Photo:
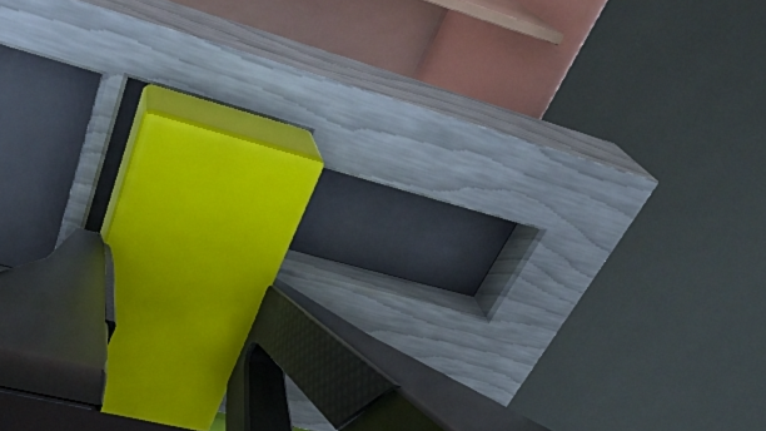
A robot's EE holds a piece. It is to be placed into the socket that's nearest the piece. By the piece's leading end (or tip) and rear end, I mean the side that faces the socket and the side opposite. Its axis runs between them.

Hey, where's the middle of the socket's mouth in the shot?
[167, 256]
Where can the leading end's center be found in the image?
[177, 254]
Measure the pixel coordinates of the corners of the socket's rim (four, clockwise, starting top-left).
[125, 74], [312, 130], [200, 397], [43, 365]
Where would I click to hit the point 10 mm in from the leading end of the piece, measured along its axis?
[179, 285]
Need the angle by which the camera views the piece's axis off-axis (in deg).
31.3°
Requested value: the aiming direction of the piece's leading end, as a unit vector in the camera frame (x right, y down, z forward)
[-0.08, -0.51, 0.86]
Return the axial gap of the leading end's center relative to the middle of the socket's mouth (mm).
2.7 mm
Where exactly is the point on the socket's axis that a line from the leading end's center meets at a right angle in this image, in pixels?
[167, 264]
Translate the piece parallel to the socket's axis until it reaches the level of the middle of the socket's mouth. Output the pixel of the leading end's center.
[177, 246]
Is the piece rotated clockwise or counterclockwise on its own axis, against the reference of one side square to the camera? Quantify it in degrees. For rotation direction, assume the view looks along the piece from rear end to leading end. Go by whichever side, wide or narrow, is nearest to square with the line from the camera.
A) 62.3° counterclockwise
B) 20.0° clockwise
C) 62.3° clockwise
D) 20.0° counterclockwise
B
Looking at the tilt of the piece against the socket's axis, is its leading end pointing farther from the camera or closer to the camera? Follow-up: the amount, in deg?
Farther, 0.9°
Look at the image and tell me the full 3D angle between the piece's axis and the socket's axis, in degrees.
1.1°
